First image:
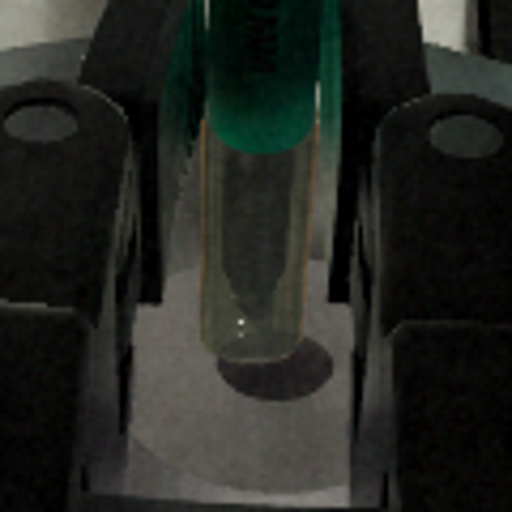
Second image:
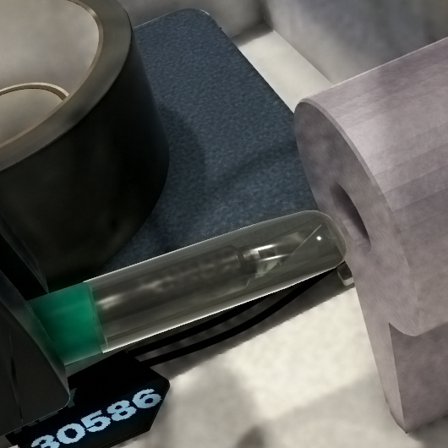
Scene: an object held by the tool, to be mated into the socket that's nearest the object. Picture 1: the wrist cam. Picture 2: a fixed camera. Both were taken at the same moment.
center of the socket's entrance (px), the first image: (274, 364)
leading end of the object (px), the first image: (249, 352)
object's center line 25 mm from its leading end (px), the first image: (255, 233)
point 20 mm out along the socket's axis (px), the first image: (283, 259)
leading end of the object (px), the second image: (338, 231)
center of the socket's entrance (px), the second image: (349, 215)
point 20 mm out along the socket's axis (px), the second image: (250, 259)
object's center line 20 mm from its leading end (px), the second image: (234, 267)
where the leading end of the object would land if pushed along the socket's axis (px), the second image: (357, 223)
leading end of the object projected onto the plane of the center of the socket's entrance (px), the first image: (248, 371)
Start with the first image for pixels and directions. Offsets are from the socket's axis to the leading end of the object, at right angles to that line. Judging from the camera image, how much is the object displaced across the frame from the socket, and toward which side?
3 mm toward the left
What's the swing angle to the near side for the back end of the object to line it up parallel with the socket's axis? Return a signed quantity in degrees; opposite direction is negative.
-8
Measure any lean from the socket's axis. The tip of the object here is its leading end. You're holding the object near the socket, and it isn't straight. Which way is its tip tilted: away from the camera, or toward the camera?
away
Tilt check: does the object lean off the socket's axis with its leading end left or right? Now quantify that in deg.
0°
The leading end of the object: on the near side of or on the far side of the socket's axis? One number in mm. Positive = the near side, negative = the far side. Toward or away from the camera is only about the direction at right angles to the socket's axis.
2
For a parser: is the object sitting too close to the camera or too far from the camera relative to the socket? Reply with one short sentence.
It is too close to the camera.
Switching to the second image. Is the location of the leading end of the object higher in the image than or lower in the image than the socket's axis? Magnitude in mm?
2 mm lower
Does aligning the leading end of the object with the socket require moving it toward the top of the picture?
yes
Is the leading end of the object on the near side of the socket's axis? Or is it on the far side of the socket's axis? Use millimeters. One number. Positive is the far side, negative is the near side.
-3
